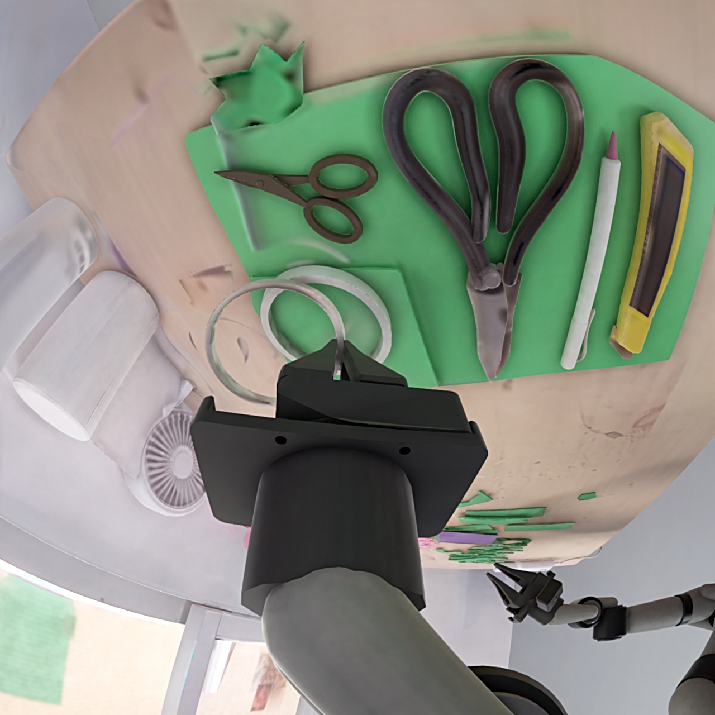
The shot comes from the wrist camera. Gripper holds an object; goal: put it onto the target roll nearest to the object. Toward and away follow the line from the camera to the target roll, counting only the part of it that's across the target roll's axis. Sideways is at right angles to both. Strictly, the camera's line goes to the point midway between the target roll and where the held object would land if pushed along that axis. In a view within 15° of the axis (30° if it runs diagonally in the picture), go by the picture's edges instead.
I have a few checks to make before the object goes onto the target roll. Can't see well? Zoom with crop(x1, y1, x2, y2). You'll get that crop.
crop(70, 170, 420, 520)
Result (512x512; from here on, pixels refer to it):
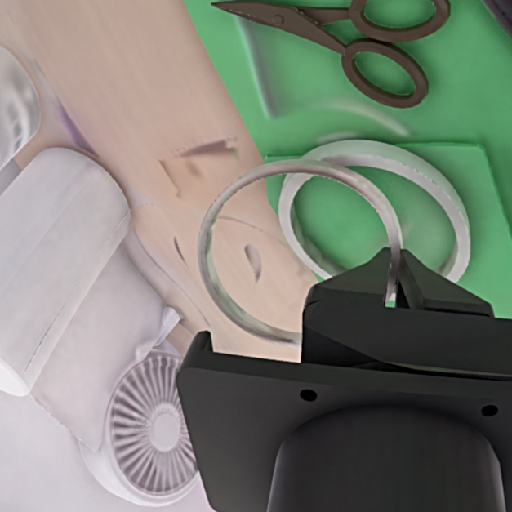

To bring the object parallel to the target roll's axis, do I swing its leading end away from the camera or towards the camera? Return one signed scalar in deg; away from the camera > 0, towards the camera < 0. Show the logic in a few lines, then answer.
If it were straight, the object would be seen about 52° from end-on
It's seen about 25° from end-on
Its rear end leans 52 - 25 = 27° towards the camera, so its leading end points away from the camera
Final answer: -27

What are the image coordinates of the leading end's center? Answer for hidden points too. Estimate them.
(299, 252)

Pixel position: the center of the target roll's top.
(372, 237)

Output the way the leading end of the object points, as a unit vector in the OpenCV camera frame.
[-0.02, -0.42, 0.91]

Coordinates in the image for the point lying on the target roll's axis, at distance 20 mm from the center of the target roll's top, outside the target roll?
(360, 271)

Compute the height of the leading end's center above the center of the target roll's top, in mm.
18.3 mm

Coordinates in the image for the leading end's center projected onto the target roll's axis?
(361, 268)

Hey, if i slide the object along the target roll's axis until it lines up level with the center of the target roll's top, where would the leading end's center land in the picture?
(313, 222)

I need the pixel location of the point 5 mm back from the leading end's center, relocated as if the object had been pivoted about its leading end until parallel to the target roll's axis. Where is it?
(295, 261)
